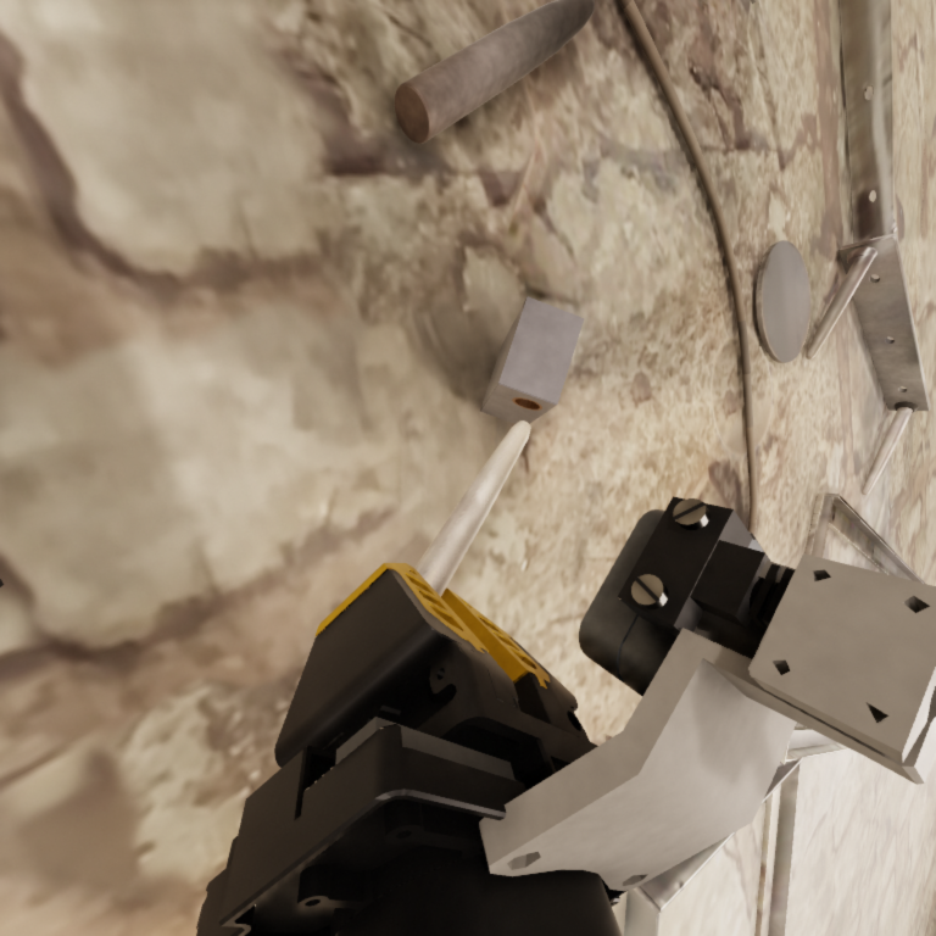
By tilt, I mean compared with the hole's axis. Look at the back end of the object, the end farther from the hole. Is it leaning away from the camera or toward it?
Toward it
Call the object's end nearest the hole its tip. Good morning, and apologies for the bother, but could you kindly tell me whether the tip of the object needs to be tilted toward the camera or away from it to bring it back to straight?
Toward
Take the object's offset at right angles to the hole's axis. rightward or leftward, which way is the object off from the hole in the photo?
rightward
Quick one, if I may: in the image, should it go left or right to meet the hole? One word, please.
left
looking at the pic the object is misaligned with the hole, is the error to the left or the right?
to the right
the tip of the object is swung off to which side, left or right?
right
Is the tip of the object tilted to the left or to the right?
The tip is tilted to the right.
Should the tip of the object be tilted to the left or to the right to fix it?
The tip should be tilted to the left.
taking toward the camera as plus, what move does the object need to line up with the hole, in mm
-2.9 mm
